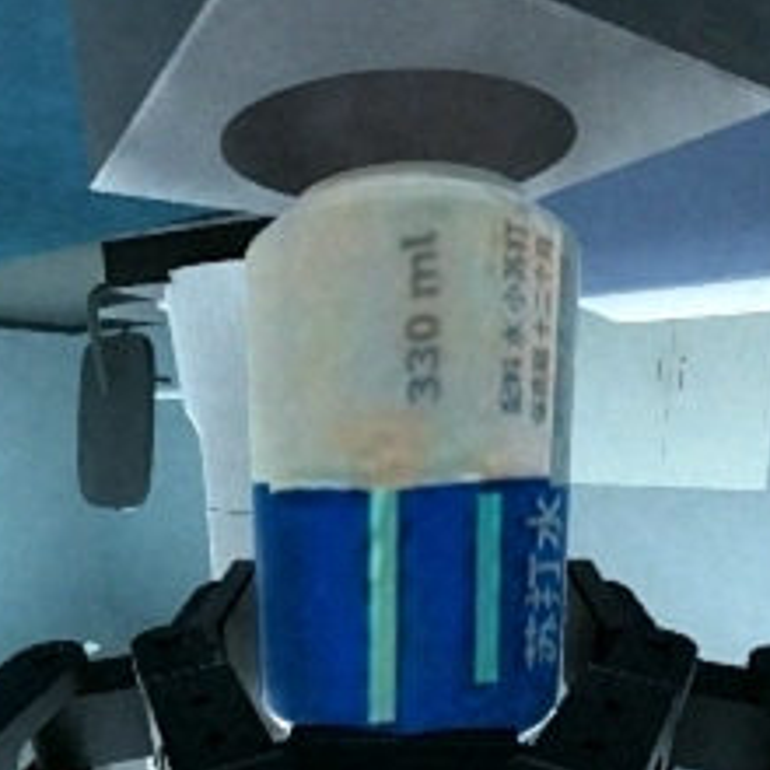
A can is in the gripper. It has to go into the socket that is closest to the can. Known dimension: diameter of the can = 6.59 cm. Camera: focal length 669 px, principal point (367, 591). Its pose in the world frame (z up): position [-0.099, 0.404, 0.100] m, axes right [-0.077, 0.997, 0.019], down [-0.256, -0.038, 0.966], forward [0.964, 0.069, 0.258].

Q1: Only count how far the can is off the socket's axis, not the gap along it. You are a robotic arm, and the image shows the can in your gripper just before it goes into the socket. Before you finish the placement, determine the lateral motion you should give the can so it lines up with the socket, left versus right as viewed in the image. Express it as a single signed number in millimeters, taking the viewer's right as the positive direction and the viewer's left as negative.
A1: -2.8 mm
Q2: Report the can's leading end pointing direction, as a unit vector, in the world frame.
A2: [0.09, 0.02, -1.00]
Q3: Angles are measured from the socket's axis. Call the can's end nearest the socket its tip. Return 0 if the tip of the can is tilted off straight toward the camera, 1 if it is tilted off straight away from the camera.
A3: 1
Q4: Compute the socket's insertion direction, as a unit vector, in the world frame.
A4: [0.00, 0.00, -1.00]
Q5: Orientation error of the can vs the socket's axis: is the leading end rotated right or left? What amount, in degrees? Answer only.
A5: right, 1°
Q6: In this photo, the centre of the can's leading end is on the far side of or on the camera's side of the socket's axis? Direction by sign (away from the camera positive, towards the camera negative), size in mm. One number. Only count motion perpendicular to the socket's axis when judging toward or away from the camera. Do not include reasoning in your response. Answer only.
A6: +1.4
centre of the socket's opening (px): (396, 154)
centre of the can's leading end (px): (410, 214)
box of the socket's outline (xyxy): [219, 68, 577, 206]
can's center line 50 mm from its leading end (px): (408, 469)
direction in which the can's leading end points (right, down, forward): [0.00, -0.99, -0.17]
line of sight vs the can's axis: 71°
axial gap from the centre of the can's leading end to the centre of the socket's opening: 10.3 mm
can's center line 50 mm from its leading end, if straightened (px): (411, 468)
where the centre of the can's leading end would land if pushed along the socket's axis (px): (410, 156)
